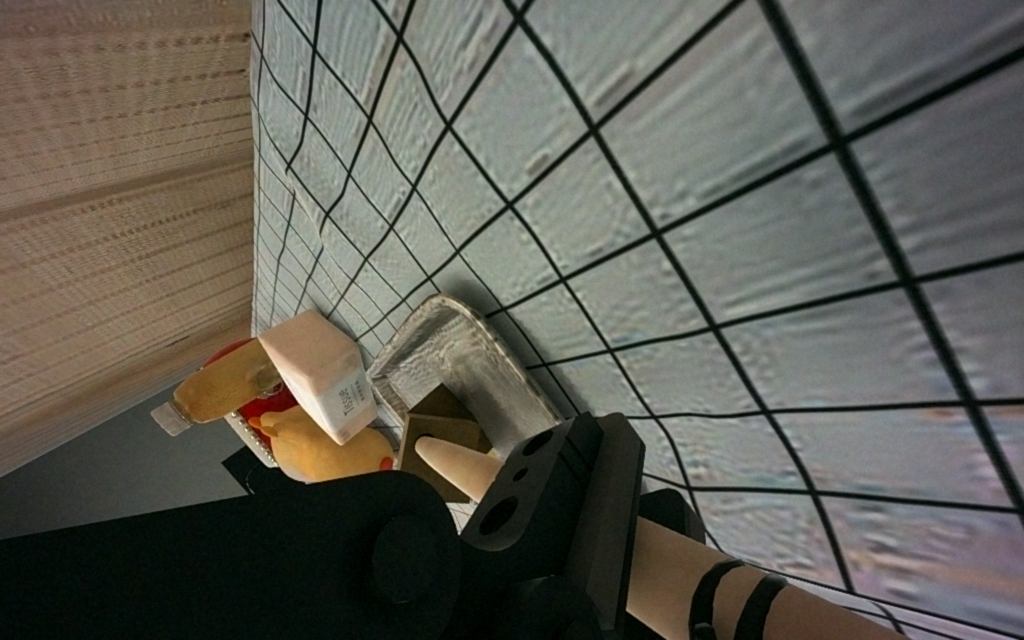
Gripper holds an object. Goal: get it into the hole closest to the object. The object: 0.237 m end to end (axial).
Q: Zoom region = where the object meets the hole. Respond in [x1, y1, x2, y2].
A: [360, 400, 460, 500]
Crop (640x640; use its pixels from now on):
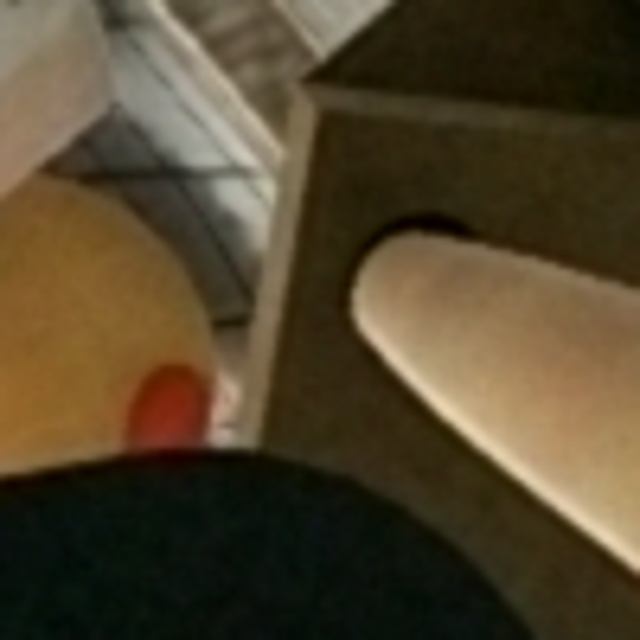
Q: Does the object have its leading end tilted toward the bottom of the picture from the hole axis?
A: yes
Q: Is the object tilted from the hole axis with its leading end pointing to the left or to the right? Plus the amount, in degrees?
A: 3.6° left
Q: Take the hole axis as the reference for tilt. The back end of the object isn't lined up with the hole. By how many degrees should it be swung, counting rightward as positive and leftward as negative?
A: -3.6°
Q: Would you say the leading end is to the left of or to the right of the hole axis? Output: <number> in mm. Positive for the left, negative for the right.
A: +1.6
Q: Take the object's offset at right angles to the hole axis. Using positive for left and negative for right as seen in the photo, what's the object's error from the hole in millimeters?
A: +1.6 mm
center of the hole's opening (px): (426, 290)
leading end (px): (412, 292)
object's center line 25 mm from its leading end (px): (456, 316)
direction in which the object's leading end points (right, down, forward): [-0.37, 0.22, 0.90]
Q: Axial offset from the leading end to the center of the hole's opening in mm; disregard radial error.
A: Can't tell exactly when looking along the axis: about 0 to 13 mm. A look from the side would help.
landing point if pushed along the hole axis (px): (410, 288)
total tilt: 4.6°
